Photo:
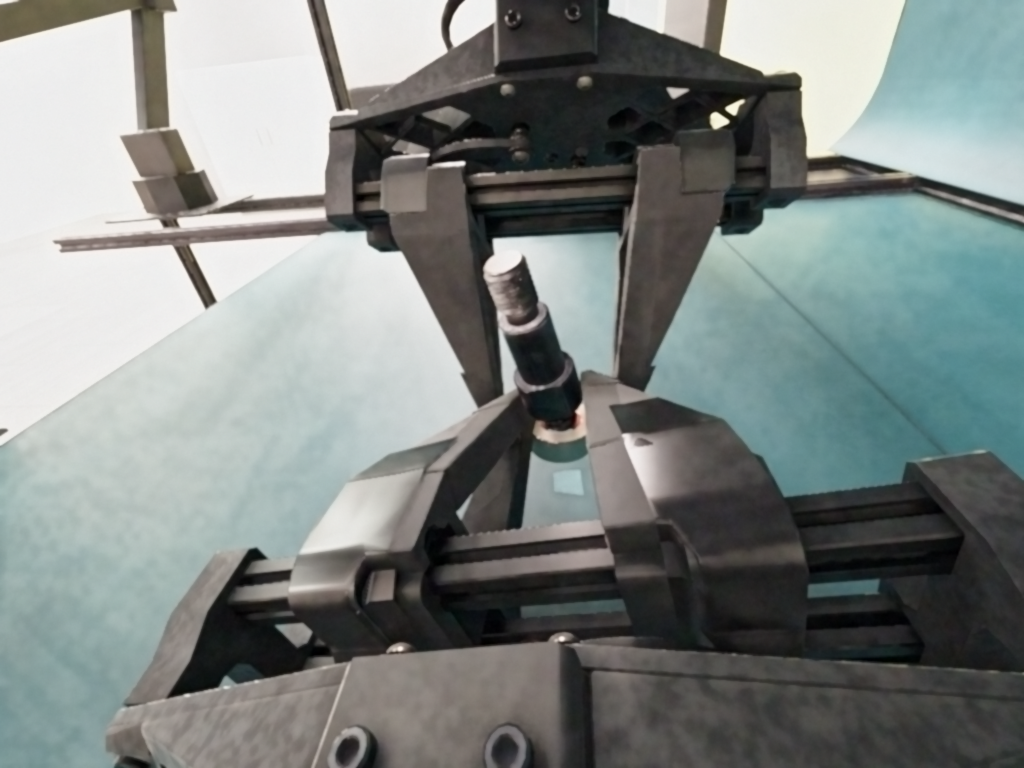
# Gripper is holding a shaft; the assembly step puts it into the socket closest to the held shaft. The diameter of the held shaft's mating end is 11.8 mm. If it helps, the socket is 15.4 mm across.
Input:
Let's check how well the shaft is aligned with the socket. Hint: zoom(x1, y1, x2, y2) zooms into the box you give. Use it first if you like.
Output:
zoom(450, 290, 650, 490)
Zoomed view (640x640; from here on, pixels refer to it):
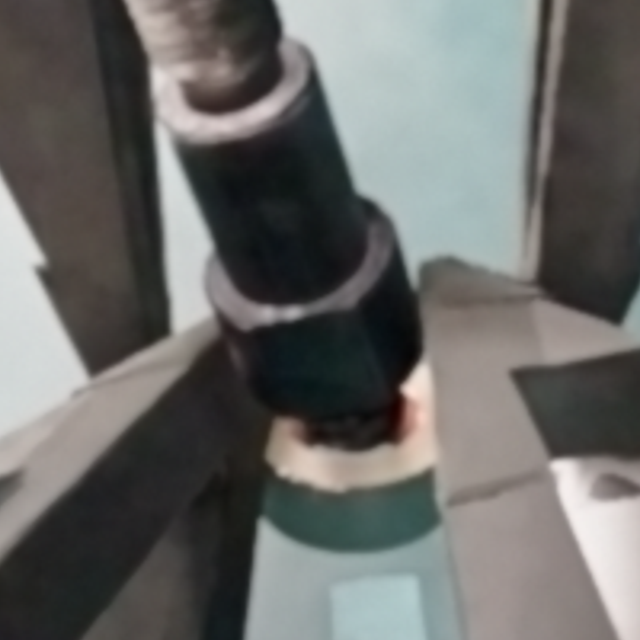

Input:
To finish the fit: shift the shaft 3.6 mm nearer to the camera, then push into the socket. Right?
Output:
No. That move goes the wrong way. Swing the shaft's back end 12° to the right and 12° further from the camera, pivoting on its lower end. Move the shaft 3.6 mm further from the camera. Then push it straight in.

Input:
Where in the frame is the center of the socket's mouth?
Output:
(351, 414)

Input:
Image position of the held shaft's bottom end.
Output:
(357, 418)

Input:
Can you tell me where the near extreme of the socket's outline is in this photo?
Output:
(353, 458)

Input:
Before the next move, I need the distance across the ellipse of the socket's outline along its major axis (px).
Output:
135

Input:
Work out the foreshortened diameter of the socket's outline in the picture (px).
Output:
85

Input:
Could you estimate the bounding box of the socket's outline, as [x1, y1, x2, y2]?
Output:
[284, 373, 419, 458]

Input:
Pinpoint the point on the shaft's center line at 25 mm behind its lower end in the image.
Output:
(300, 265)

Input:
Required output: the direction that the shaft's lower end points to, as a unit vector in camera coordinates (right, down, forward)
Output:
[0.30, 0.67, 0.68]

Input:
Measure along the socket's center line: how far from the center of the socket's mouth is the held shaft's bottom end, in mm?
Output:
2.3 mm

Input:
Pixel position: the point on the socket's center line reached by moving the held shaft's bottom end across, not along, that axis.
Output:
(351, 398)

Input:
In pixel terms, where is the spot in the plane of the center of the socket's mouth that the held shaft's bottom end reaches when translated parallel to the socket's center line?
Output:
(357, 434)
